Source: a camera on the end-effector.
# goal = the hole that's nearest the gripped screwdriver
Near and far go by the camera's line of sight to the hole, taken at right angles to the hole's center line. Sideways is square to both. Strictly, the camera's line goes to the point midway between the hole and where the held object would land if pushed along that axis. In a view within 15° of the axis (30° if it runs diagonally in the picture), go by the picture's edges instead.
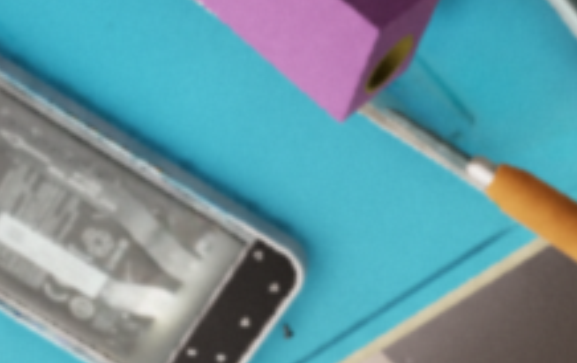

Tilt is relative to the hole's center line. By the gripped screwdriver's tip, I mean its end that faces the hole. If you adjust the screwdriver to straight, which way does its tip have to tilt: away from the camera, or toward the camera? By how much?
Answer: Away from the camera, 8 degrees

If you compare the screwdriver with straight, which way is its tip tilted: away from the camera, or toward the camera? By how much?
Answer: Toward the camera, 8 degrees

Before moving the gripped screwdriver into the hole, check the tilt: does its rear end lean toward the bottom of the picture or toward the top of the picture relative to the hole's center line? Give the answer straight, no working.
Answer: up

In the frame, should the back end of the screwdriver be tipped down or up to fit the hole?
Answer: down

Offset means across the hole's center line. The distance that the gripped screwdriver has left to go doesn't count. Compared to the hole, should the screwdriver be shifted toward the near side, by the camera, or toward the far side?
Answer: Toward the far side, 7.4 mm.

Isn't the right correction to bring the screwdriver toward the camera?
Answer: No

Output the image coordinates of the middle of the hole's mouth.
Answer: [389, 64]

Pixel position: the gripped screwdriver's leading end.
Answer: [384, 107]

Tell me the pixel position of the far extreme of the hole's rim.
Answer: [394, 69]

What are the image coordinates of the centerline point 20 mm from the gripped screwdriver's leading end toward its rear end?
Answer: [470, 162]

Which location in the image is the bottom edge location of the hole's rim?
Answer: [369, 88]

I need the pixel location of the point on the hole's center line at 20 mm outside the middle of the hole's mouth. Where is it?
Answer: [462, 125]

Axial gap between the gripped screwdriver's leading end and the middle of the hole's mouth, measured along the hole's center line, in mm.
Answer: 6.9 mm

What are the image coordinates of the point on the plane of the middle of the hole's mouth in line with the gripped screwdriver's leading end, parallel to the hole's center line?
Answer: [359, 85]

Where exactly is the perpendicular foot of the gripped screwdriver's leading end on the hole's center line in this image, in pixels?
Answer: [414, 85]

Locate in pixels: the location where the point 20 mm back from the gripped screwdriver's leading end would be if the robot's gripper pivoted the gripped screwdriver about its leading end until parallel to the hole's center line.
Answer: [462, 173]
